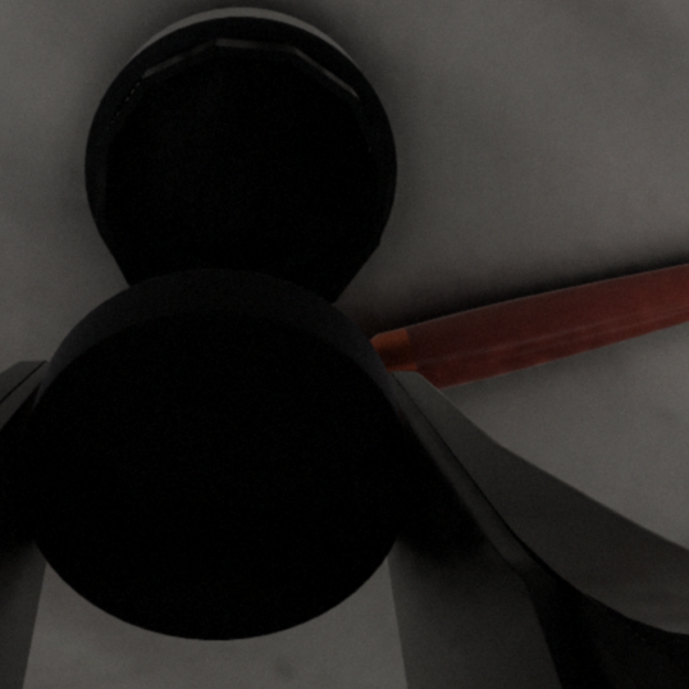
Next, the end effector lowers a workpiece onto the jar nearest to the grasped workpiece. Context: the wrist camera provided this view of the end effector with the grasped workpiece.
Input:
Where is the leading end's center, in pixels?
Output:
(217, 431)

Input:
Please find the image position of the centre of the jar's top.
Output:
(241, 195)

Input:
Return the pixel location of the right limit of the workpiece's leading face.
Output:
(397, 436)

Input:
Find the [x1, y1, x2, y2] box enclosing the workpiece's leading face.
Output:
[37, 266, 398, 575]

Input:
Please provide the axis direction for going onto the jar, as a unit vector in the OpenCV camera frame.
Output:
[-0.01, -0.29, 0.96]

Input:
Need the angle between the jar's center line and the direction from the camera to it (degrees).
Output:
15°

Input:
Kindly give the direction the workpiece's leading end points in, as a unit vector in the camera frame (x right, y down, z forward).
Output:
[-0.01, -0.39, 0.92]

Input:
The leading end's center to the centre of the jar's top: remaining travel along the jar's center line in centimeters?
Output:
Can't tell exactly from nearly end-on: about 0.40 to 2.00 cm. A side view would help.

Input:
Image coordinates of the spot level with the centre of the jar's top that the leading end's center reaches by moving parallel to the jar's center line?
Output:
(220, 378)

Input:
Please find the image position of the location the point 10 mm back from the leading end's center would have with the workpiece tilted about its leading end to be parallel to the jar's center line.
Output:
(215, 469)

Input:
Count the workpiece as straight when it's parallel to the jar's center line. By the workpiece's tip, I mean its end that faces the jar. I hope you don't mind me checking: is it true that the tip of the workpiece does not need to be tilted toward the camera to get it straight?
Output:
Yes

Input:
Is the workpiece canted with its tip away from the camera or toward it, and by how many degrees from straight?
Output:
Tip toward the camera, 6°

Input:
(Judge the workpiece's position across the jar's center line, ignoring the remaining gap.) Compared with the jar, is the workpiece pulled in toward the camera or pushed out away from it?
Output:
Pushed out

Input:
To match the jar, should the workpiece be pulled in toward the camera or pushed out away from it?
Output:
Pulled in

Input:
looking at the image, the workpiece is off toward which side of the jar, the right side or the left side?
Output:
the left side

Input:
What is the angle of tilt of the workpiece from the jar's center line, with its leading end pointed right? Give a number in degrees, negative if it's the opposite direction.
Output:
0

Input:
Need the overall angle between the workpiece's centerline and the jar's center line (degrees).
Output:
6°

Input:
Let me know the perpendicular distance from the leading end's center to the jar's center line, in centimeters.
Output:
2.78 cm
